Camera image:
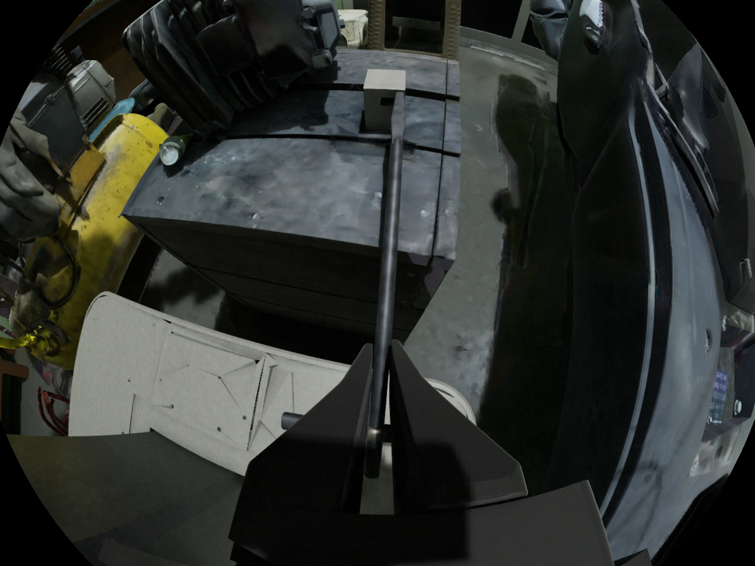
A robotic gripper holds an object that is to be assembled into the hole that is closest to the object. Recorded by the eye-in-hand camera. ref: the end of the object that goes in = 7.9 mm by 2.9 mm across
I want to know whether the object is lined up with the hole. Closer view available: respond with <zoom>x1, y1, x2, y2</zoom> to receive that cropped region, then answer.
<zoom>350, 50, 450, 150</zoom>
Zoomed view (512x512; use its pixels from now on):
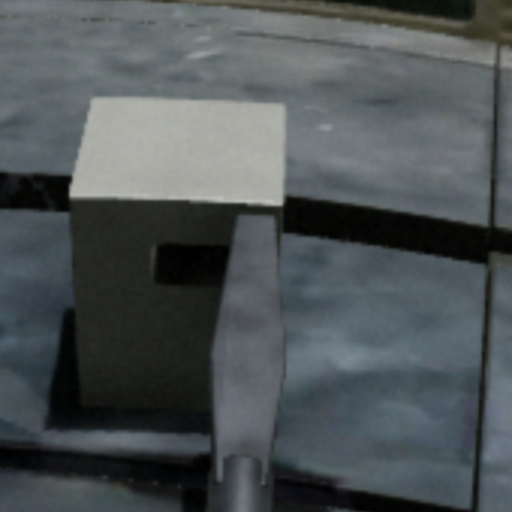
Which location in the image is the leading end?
(255, 216)
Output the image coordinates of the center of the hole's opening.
(196, 265)
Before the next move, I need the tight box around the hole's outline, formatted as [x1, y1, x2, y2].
[151, 242, 242, 288]
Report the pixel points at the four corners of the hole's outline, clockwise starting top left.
(151, 242), (242, 246), (239, 288), (151, 284)
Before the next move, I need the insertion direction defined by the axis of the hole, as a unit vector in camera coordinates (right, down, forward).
[0.08, -0.94, 0.34]
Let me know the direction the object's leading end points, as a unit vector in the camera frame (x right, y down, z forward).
[0.08, -0.97, 0.23]
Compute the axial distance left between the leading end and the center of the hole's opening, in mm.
4 mm
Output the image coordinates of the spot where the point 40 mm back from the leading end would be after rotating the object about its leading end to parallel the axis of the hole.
(248, 391)
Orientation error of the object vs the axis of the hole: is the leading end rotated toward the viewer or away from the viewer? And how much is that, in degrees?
toward, 7 degrees
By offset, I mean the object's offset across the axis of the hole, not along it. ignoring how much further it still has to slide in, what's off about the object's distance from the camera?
it's too close
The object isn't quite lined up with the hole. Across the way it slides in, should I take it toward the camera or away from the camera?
away
